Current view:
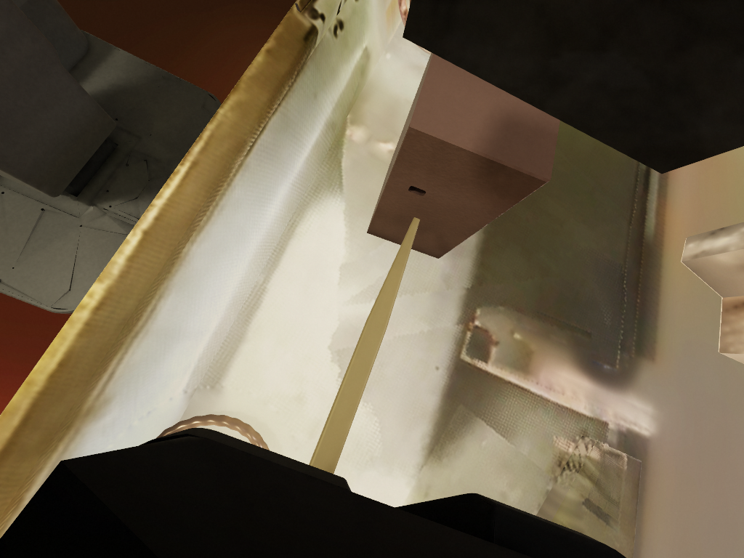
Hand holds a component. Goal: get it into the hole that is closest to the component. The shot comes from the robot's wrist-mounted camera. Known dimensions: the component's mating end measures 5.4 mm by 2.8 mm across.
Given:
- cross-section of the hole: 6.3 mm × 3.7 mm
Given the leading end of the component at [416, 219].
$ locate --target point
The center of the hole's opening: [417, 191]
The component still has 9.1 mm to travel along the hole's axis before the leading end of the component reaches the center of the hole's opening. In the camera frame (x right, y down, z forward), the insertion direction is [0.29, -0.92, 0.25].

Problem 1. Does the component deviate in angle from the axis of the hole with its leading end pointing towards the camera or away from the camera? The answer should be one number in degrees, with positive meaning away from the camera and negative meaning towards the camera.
1

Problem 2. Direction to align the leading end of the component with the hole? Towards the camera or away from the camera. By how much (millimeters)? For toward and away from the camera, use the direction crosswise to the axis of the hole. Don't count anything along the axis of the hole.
Towards, 3.6 mm

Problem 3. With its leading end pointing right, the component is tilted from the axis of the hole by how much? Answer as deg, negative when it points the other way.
4

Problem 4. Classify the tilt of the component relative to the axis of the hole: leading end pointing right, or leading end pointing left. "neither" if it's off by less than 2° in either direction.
Right

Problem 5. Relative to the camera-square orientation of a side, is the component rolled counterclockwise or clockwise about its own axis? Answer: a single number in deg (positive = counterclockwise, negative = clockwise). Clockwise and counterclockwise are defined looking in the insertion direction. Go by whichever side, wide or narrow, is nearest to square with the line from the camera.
-8

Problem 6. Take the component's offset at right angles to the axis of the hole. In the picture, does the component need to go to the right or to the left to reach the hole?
It needs to go to the left.

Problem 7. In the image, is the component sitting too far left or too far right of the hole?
Right

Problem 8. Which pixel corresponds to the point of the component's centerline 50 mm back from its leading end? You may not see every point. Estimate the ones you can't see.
[367, 348]

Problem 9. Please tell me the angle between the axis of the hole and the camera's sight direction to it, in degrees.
56°

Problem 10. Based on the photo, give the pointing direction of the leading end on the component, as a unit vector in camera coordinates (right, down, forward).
[0.36, -0.90, 0.26]

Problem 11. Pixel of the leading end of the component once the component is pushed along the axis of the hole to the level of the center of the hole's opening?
[422, 198]

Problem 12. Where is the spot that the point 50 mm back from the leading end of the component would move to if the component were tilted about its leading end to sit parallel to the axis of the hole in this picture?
[377, 352]

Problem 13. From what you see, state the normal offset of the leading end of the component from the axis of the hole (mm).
4.6 mm
